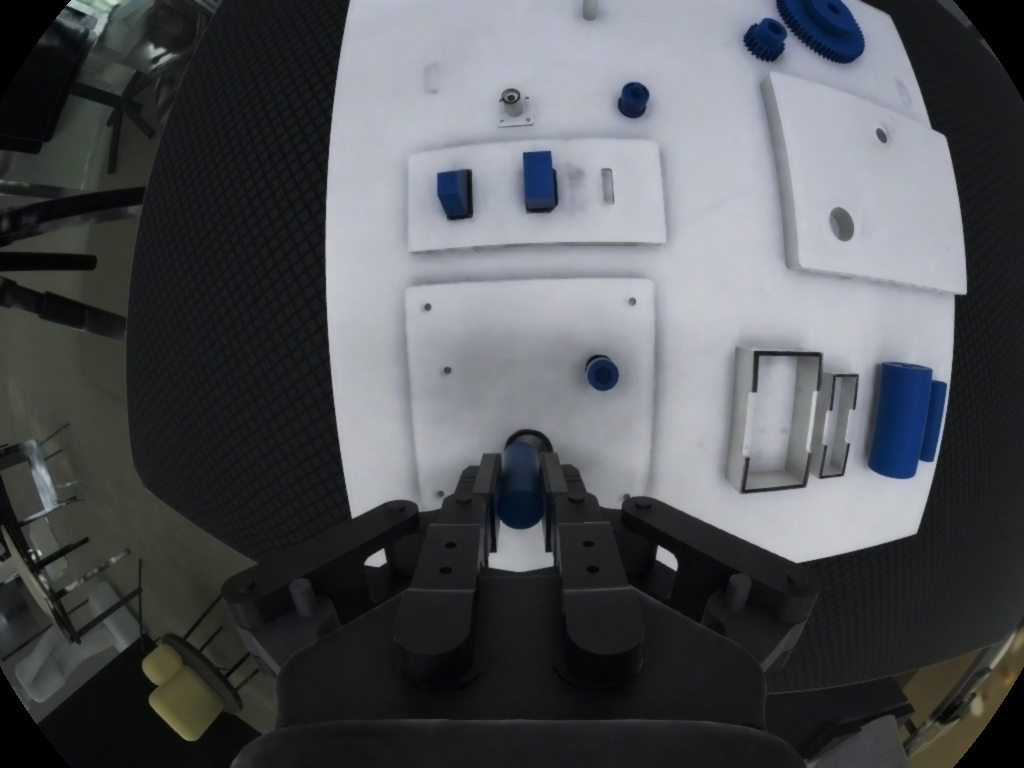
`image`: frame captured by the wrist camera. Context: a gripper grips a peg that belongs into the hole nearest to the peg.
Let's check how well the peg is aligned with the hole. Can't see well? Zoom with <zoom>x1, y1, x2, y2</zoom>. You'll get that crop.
<zoom>450, 420, 570, 540</zoom>
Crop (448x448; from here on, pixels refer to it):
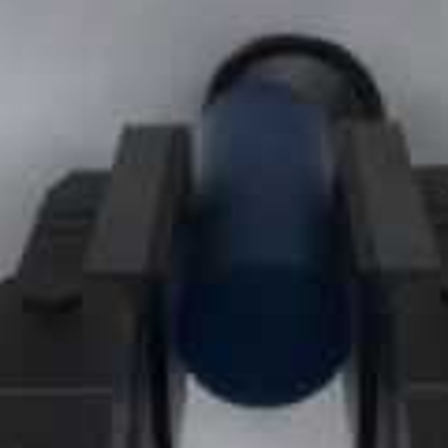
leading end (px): (263, 139)
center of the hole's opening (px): (292, 121)
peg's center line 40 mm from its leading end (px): (263, 293)
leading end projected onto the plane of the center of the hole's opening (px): (266, 127)

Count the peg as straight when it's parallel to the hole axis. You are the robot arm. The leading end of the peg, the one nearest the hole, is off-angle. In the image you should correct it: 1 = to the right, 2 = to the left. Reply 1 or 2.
1

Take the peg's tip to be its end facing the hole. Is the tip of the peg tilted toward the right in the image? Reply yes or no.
no

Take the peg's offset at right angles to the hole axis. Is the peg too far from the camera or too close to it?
Too far from the camera, by 1.6 mm.

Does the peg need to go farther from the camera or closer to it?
Closer to the camera, by 1.6 mm.
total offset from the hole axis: 3.3 mm
